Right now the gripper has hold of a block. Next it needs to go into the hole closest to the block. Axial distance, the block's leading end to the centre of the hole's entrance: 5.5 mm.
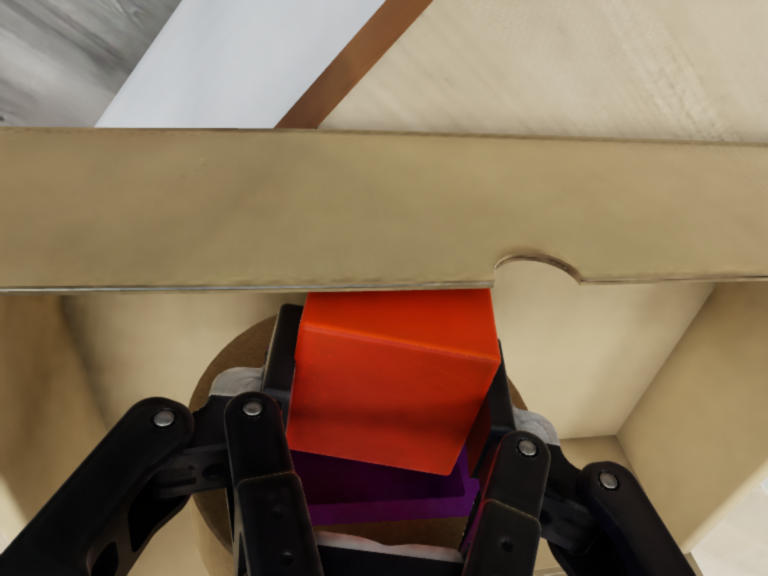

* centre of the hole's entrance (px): (368, 421)
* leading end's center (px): (372, 398)
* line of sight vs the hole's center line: 36 degrees
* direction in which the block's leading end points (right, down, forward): [-0.19, 0.78, 0.60]
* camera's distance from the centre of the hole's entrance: 20.2 cm
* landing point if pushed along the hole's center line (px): (370, 408)
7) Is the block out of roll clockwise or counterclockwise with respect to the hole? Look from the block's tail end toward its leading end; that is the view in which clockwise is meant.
clockwise
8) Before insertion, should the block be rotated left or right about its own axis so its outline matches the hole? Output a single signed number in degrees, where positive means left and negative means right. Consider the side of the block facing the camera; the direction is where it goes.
-12
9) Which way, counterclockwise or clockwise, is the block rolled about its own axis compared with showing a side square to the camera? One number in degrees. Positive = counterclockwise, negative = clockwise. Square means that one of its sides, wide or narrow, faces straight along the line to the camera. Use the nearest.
7
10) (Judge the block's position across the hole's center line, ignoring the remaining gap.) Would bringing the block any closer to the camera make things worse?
No
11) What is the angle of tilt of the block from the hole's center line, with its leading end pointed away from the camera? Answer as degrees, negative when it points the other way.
-5
